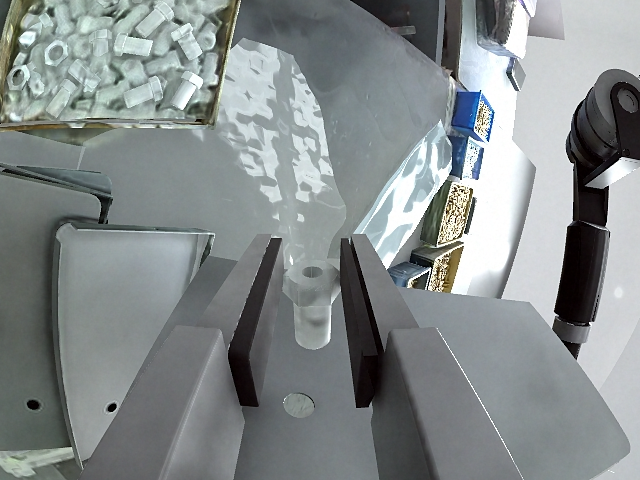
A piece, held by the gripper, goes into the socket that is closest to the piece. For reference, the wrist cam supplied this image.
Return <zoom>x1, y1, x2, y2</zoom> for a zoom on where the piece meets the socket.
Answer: <zoom>200, 240, 440, 480</zoom>
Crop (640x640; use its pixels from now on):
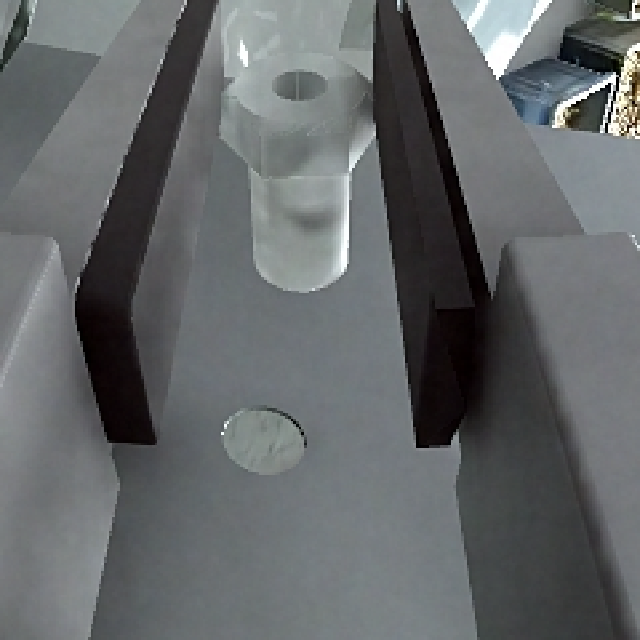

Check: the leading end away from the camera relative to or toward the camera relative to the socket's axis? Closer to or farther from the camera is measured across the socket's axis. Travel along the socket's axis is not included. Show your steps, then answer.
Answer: Leading end at [300, 262], socket at [264, 439]
Gap along the axis ≈ 27.9 mm
Pushed straight in, it lands at [267, 395]
Its miss has a component of 43.6 px away from the camera
Scale that way ≈ 5.69 px/mm
Offset = 43.6 / 5.69 = 7.7 mm
Final answer: Away

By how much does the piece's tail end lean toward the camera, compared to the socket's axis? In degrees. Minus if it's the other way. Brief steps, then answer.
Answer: If it were straight, the piece would be seen about 46° from end-on
It's seen about 45° from end-on
Its tail end leans 46 - 45 = 1° toward the camera, so its leading end points away from the camera
Final answer: 1

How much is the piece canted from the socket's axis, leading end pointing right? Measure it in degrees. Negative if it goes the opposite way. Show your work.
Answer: Leading end at [300, 262]
20 mm back along its center line: [299, 125]
If it were straight, that would be at [333, 127]
The difference has a component of 33.4 px left
At about 9.58 px/mm, that's 33.4 / 9.58 = 3.5 mm
Its tail end leans asin(3.5 / 20) = 10° that way, so its leading end points right
Final answer: 10

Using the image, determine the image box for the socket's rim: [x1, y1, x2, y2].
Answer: [222, 406, 305, 474]

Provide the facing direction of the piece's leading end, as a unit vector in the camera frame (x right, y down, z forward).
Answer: [-0.01, 0.90, 0.44]

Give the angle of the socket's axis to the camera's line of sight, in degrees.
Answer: 33°

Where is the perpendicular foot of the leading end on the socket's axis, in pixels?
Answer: [298, 309]
